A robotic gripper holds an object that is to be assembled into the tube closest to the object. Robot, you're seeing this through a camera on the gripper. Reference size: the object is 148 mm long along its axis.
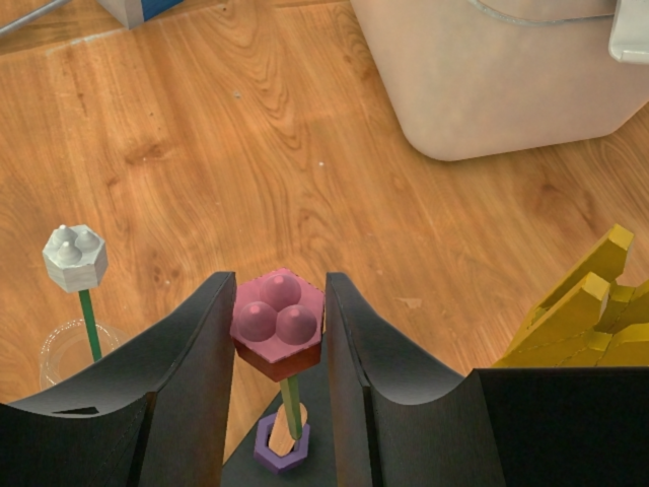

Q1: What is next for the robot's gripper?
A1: Swing the object's back end 7 deg right, pivoting on its bottom. Shift the object 8.9 mm toward the top of the picture. Then slide it straight in.
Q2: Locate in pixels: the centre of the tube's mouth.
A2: (292, 414)
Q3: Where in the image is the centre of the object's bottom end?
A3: (296, 435)
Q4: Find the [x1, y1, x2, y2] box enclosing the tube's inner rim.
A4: [279, 402, 304, 427]
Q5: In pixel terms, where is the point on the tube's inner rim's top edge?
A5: (292, 402)
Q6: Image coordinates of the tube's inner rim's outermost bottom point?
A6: (292, 427)
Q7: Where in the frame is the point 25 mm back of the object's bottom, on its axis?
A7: (294, 423)
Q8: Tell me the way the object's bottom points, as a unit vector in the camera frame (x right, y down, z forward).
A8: [-0.01, 0.46, 0.89]
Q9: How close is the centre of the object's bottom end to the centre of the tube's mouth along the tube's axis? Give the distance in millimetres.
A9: Hard to tell when looking along the axis: probably 0 to 20 mm. A side view would help.
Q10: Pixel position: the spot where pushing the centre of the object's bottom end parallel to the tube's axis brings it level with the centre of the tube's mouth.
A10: (296, 436)
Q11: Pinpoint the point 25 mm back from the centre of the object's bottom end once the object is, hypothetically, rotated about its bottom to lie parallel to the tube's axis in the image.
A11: (303, 423)
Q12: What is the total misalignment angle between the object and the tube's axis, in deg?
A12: 7
